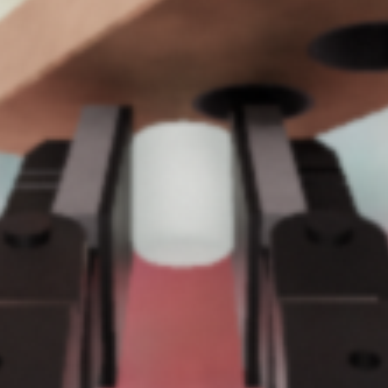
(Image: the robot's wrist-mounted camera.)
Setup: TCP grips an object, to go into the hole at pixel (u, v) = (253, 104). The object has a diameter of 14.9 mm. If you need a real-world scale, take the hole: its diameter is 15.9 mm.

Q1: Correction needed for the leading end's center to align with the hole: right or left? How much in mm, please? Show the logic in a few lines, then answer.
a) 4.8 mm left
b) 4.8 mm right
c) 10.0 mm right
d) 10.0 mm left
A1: Leading end at (183, 142), hole at (253, 104)
Gap along the axis ≈ 6.5 mm
Pushed straight in, it lands at (183, 99)
Its miss has a component of 69.3 px left
Scale that way ≈ 6.93 px/mm
Offset = 69.3 / 6.93 = 10.0 mm
So: c
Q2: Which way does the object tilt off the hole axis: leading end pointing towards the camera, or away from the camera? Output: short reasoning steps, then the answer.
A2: If it were straight, the object would be seen about 73° from end-on
It's seen about 66° from end-on
Its tail end leans 73 - 66 = 7° towards the camera, so its leading end points away from the camera
So: away
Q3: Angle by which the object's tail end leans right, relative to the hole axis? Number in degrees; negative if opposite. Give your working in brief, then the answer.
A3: Leading end at (183, 142)
10 mm back along its center line: (183, 210)
If it were straight, that would be at (183, 212)
The difference has a component of 0.1 px right
At about 7.29 px/mm, that's 0.1 / 7.29 = 0.0 mm
Its tail end leans asin(0.0 / 10) = 0° that way
So: 0
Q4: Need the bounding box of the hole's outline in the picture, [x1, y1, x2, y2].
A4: [198, 85, 308, 121]
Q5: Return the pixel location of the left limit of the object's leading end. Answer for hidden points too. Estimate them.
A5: (130, 143)
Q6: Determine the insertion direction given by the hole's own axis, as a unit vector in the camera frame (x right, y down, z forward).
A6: [0.00, -0.92, 0.40]
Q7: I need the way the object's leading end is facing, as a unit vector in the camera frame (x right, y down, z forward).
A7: [0.00, -0.87, 0.49]
